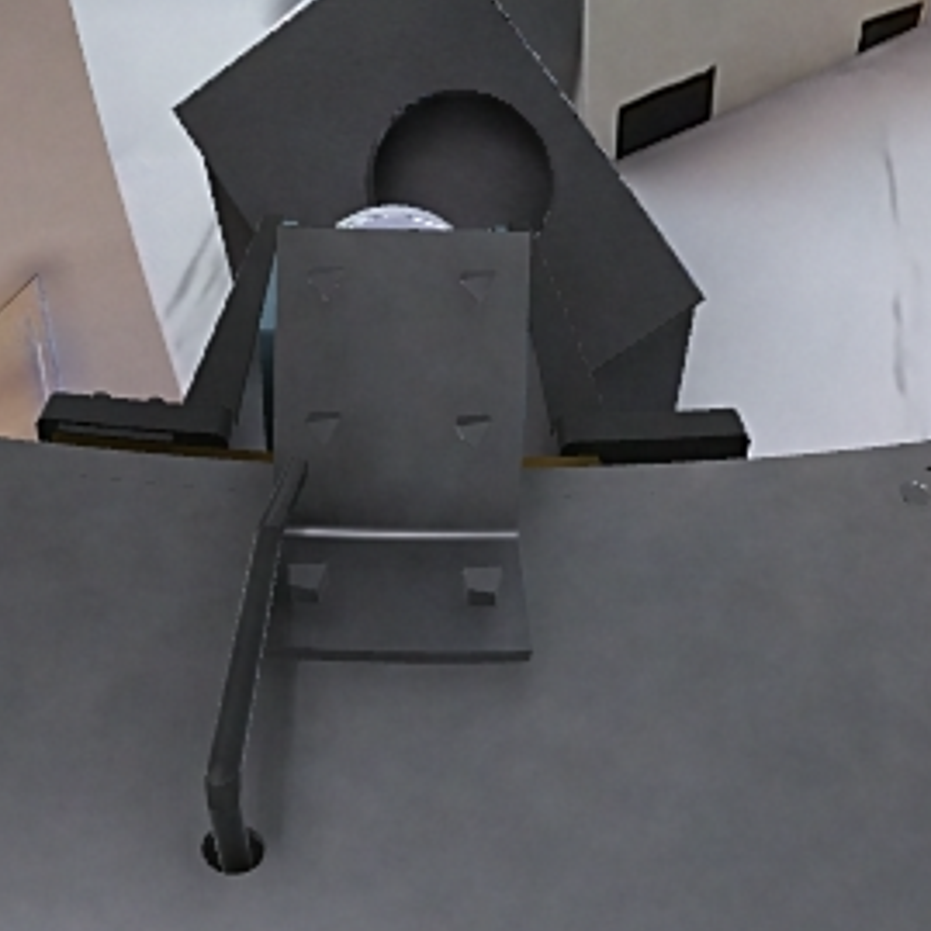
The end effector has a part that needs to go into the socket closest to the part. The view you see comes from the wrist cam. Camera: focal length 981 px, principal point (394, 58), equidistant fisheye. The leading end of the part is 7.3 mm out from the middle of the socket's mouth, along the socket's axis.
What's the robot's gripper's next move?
Swing the part's back end 11 degrees left, pivoting on its leading end. Shift the part 12.7 mm right and 22.8 mm up in the image. Then slide it straight in.
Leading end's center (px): (392, 294)
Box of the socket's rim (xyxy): [365, 89, 553, 277]
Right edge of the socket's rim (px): (553, 185)
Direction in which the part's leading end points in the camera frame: [-0.01, 0.00, 1.00]
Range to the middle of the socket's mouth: 20.9 cm
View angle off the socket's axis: 9 degrees
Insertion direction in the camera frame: [0.18, 0.01, 0.98]
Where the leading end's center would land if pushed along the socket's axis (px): (399, 287)
